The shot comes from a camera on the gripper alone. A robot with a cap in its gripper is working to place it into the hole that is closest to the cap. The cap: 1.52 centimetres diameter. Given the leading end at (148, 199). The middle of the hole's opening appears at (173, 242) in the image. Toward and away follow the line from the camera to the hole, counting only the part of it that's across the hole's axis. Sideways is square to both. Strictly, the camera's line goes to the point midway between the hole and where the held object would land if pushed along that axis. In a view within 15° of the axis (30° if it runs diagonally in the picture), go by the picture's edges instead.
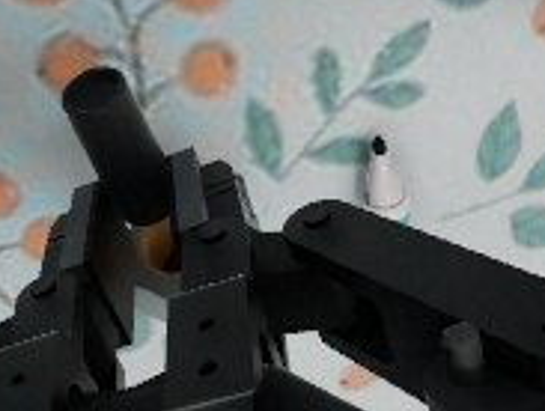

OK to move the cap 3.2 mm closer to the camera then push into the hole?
Not yet. Tilt the cap's rear end 13° closer to the camera, pivoting on its leading end. Then make that move, and slide it straight in.
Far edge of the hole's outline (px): (159, 218)
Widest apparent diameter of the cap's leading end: 66 px
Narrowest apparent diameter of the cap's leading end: 50 px
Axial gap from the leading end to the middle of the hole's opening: 21.2 mm
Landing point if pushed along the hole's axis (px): (167, 233)
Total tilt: 13°
